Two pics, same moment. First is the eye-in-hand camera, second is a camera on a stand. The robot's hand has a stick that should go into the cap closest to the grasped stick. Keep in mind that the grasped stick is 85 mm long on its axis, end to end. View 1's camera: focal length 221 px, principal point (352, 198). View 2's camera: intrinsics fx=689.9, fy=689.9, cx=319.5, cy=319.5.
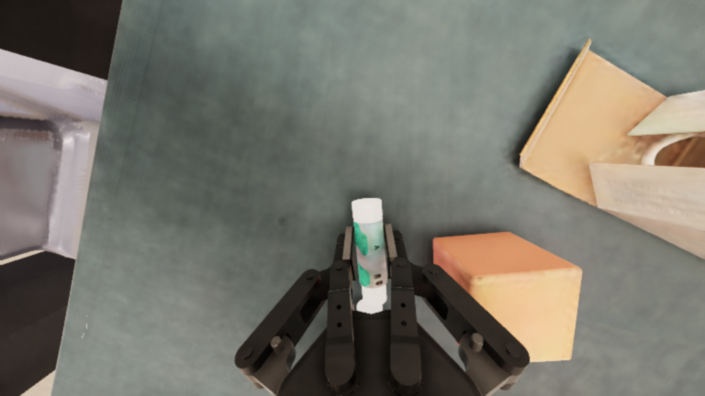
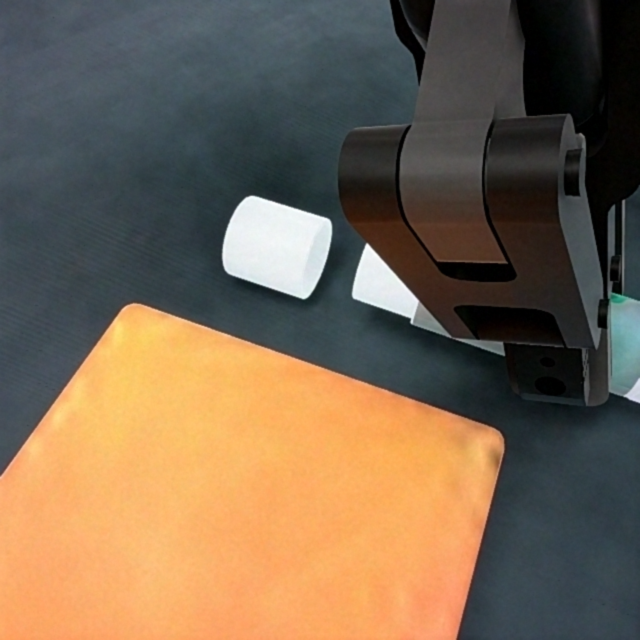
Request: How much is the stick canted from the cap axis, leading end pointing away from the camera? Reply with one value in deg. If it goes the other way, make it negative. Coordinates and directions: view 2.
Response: -2
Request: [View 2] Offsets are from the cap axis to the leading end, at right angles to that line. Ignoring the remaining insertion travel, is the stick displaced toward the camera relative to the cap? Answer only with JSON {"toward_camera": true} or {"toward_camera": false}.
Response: {"toward_camera": true}
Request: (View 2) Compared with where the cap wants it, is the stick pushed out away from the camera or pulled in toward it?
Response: Pulled in
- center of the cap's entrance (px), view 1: (369, 305)
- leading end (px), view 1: (374, 298)
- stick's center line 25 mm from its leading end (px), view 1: (372, 271)
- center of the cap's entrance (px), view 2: (316, 259)
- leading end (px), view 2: (365, 261)
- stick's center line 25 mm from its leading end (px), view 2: (458, 292)
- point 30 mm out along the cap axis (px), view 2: (418, 292)
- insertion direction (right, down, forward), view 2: [-0.93, -0.32, 0.20]
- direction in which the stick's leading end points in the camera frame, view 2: [-0.93, -0.33, 0.17]
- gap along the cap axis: 15.5 mm
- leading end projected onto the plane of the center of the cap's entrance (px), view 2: (310, 243)
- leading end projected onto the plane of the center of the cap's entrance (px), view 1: (375, 314)
